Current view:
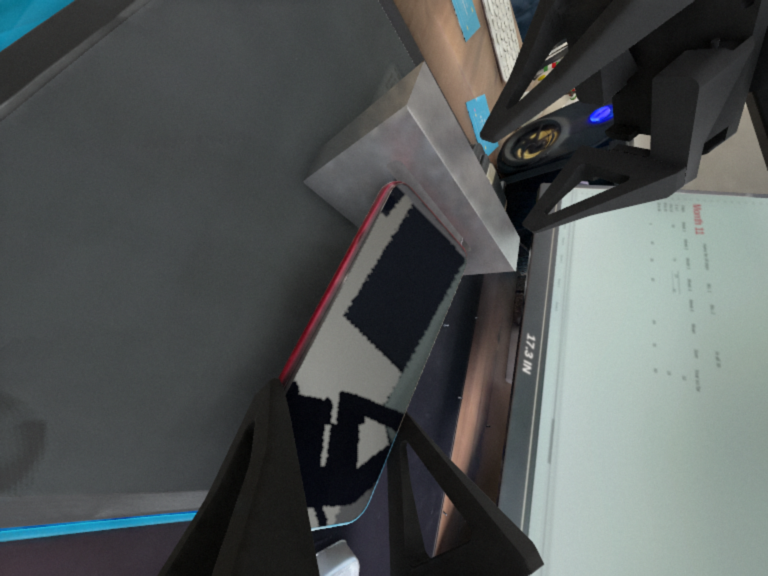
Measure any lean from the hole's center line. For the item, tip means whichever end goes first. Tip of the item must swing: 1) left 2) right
1
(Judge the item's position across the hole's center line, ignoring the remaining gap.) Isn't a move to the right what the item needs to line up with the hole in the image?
No
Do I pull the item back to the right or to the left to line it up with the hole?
left
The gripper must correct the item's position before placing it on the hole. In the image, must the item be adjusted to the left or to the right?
To the left
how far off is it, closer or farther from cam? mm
farther, 2 mm
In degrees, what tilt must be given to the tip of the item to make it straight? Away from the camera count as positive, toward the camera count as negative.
+8°
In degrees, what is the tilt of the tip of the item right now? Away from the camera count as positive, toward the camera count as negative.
-8°
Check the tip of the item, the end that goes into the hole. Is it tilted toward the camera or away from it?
Toward the camera
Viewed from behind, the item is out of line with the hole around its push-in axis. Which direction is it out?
Counterclockwise
